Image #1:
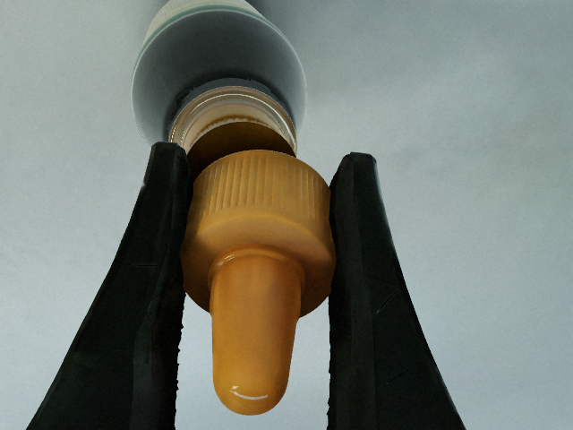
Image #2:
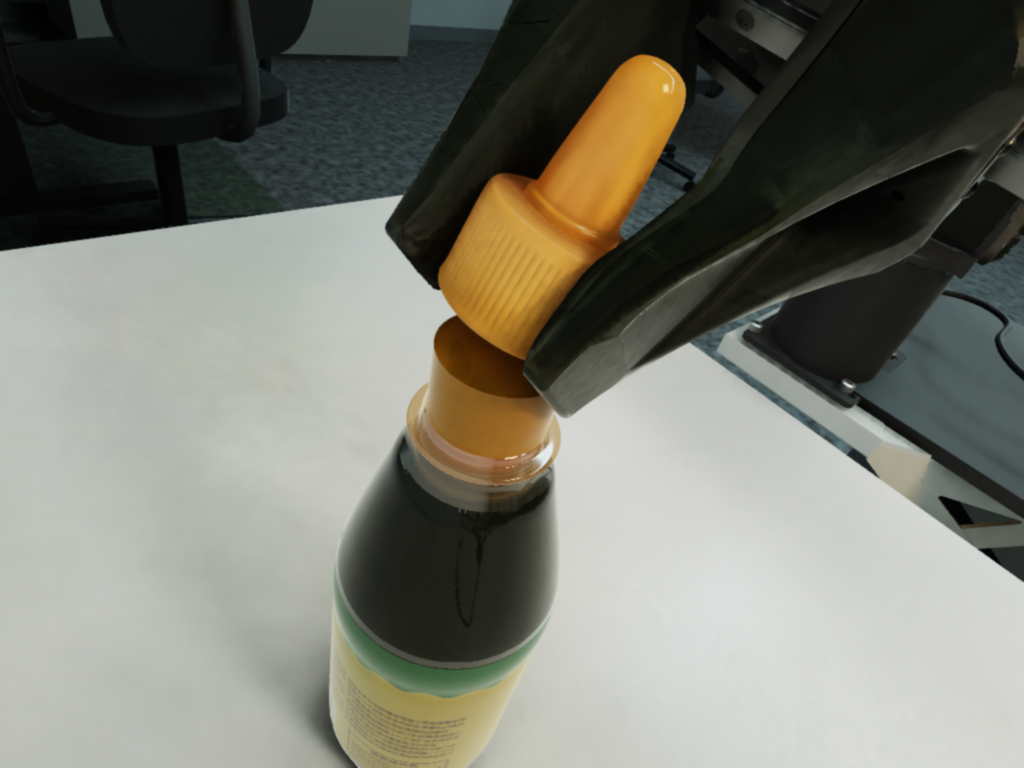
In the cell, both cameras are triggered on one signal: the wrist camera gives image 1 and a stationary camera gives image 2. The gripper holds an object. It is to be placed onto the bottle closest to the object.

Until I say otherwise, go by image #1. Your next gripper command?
Swing the object's back end 12.4 degrees right and 11.5 degrees closer to the camera, pivoting on its leading end. Move the object 2.3 mm left and 6.1 mm closer to the camera. Then push it straight on.
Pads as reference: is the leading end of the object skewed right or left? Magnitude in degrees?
0.8 degrees right
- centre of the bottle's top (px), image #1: (241, 179)
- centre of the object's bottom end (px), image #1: (261, 210)
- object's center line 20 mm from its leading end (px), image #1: (256, 278)
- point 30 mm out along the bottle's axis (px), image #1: (258, 246)
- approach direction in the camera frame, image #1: [-0.17, -0.43, 0.89]
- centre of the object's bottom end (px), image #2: (514, 310)
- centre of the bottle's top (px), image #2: (503, 350)
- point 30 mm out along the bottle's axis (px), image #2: (543, 193)
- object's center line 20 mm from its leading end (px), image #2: (571, 218)
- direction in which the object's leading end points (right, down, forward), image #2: [-0.47, 0.71, 0.52]
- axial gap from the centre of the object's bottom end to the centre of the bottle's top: 4.5 mm
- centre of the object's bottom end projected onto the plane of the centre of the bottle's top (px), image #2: (509, 330)
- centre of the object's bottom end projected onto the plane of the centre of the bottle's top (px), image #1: (258, 201)
